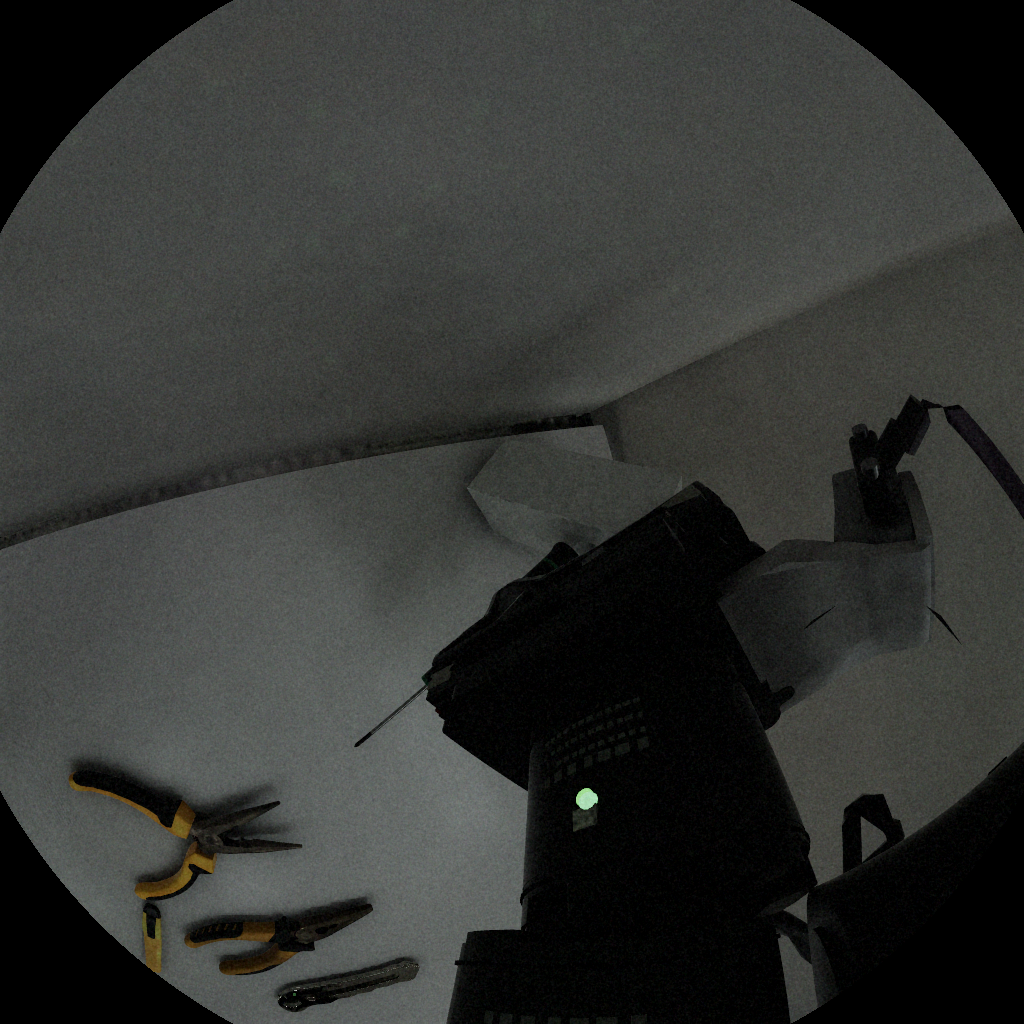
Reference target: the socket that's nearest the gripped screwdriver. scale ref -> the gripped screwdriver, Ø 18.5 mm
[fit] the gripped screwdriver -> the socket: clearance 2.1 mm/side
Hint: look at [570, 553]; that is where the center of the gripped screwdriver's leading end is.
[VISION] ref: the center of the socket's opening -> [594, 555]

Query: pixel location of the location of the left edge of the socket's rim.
[575, 544]
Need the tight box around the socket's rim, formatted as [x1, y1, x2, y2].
[575, 541, 613, 567]
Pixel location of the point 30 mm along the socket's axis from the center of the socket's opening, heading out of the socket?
[566, 602]
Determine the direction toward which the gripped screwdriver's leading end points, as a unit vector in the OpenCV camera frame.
[0.72, -0.62, 0.31]
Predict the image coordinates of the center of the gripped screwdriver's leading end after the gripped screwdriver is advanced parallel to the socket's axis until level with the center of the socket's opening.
[575, 545]
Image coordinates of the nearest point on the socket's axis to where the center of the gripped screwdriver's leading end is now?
[589, 563]
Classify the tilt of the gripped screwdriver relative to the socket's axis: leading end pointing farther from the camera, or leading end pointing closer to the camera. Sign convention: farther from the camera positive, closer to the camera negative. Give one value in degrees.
-1
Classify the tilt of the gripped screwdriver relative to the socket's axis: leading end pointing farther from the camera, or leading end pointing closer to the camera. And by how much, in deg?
1° closer
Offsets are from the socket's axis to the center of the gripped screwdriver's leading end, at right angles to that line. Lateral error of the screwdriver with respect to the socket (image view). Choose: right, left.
Left
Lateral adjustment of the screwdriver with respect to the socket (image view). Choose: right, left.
Right
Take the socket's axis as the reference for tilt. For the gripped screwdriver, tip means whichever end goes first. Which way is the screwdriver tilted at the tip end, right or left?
Right
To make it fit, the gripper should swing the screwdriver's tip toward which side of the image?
Left
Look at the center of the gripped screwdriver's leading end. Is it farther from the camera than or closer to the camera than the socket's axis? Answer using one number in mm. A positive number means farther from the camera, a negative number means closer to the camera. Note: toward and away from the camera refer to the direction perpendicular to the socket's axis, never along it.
0.9
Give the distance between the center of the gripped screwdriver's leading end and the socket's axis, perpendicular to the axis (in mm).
11.1
